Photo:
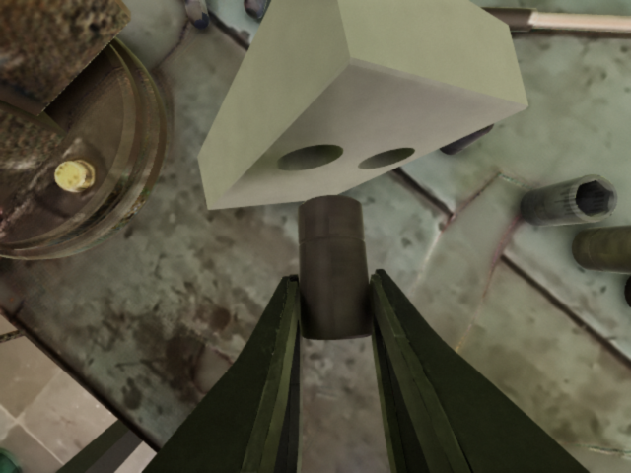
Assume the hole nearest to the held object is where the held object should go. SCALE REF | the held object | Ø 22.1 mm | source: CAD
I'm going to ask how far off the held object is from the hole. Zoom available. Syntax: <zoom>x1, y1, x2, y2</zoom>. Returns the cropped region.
<zoom>160, 130, 460, 430</zoom>
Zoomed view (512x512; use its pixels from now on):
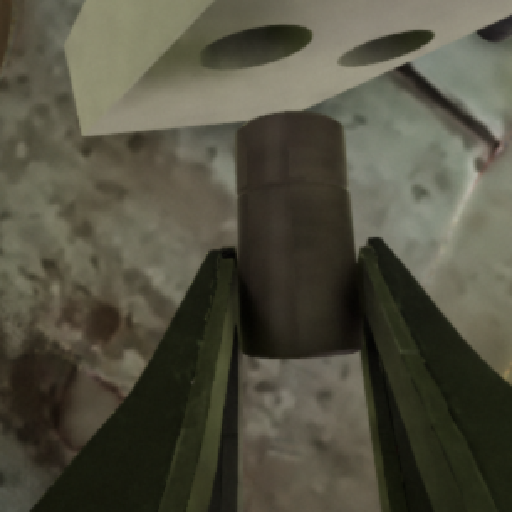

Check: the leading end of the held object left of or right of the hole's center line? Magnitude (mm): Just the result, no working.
3.3 mm right

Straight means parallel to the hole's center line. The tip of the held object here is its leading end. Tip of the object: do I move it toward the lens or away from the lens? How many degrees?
Toward the lens, 13°

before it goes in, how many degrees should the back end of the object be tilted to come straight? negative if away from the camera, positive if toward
-13°

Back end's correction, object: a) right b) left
a

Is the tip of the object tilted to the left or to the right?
The tip is tilted to the right.
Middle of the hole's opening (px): [255, 49]
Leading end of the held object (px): [289, 130]
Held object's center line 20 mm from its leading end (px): [294, 228]
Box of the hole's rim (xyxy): [196, 24, 313, 69]
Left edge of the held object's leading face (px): [234, 134]
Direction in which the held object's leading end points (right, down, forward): [-0.04, -0.97, 0.25]
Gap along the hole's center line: 17.7 mm
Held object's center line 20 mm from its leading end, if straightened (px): [309, 227]
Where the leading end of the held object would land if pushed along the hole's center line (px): [270, 45]
